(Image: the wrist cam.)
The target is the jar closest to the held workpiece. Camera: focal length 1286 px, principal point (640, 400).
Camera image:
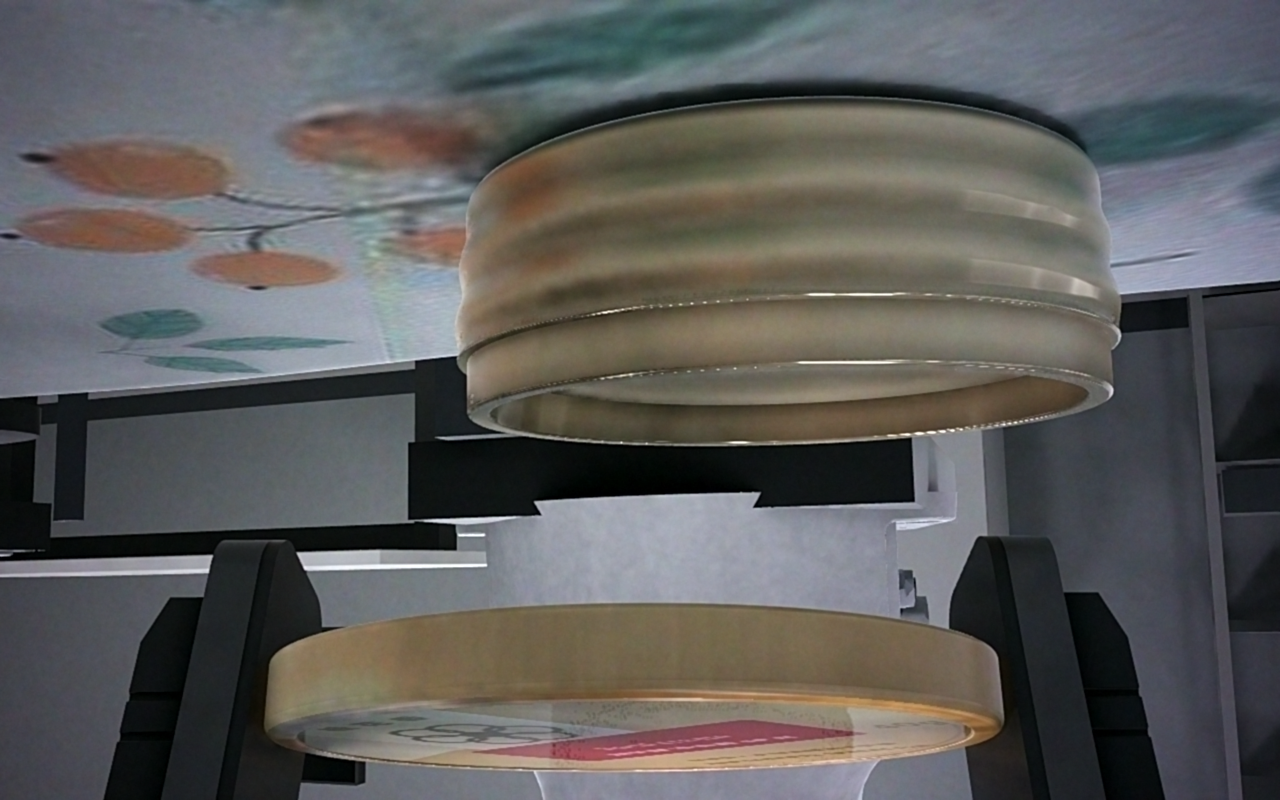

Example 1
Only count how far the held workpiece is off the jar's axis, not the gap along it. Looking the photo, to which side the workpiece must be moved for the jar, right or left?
Right
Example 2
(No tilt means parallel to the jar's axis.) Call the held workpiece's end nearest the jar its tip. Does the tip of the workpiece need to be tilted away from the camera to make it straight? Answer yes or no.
no
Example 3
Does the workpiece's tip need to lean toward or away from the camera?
It needs to lean toward the camera.
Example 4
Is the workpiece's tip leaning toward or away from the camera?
It's leaning away from the camera.
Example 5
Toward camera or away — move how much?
8.4 mm away from the camera.
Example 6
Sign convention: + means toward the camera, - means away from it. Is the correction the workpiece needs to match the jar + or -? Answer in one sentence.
The correction is -.
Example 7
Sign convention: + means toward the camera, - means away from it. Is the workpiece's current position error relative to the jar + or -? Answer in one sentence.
The error is +.
